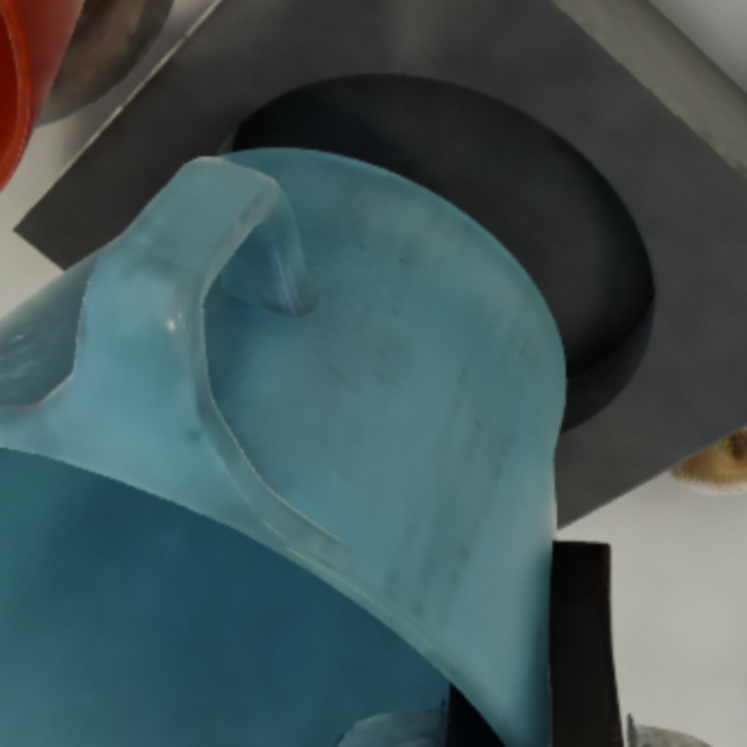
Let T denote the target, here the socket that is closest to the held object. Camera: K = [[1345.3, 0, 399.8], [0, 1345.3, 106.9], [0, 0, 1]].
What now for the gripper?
Swing the held object's back end 2 degrees right and 8 degrees toward the camera, pivoting on its leading end. Move the held object 7.1 mm right and 3.7 mm toward the camera. Then slide it straight in.
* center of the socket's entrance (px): [417, 278]
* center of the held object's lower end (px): [351, 313]
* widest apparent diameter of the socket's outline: 474 px
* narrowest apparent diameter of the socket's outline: 354 px
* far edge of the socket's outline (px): [352, 424]
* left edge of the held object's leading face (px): [155, 220]
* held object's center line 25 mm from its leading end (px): [286, 442]
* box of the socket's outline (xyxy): [198, 74, 654, 450]
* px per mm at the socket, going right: 6.4
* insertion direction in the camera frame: [0.26, -0.52, 0.81]
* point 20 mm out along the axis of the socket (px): [382, 364]
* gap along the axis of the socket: 9.1 mm
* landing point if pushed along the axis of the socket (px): [368, 276]
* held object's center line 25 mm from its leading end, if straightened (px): [298, 431]
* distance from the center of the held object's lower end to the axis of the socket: 8.0 mm
